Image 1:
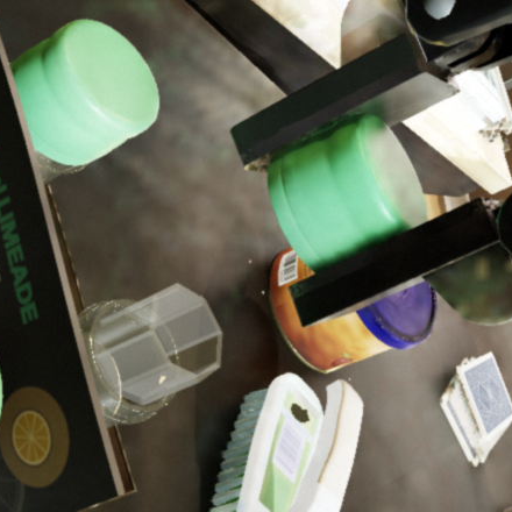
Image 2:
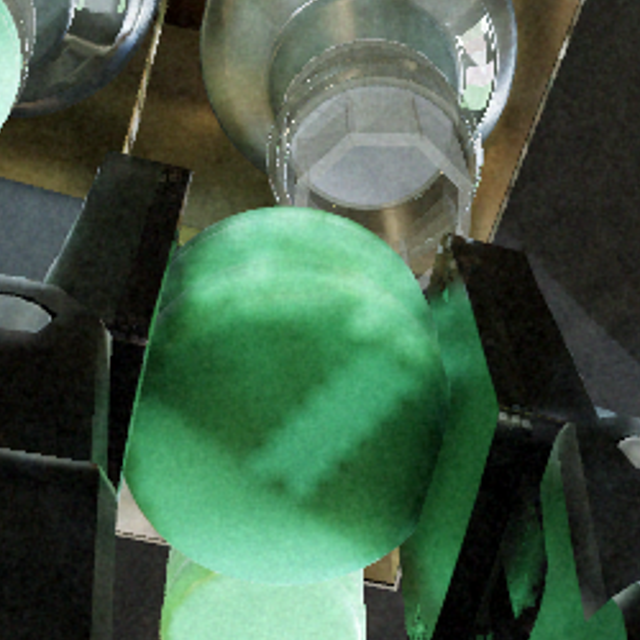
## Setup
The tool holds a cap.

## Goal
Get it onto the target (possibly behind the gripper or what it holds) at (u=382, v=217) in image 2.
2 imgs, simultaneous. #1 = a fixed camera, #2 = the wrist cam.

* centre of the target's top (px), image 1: (187, 331)
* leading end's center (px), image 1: (308, 215)
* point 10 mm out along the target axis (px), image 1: (226, 314)
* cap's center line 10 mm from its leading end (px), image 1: (355, 193)
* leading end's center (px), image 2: (285, 345)
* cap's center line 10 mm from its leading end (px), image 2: (285, 395)
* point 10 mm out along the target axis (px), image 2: (388, 254)
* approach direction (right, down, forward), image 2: [-0.01, -0.40, 0.92]
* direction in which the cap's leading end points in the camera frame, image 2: [-0.02, -0.33, 0.94]
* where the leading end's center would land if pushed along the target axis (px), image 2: (288, 200)
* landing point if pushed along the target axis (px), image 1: (169, 282)

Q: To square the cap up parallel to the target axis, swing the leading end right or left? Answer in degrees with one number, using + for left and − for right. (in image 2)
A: -1

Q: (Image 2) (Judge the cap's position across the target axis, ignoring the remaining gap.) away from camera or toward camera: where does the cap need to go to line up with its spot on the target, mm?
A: away from camera, 3 mm

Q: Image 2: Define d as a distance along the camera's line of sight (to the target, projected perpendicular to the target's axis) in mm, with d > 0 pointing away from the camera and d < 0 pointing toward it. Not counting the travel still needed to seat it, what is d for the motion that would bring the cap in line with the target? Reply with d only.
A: 3

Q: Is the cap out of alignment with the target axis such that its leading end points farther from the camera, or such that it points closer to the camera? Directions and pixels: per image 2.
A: farther

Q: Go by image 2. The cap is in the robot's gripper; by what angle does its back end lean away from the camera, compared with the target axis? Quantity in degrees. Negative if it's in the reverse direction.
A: -4
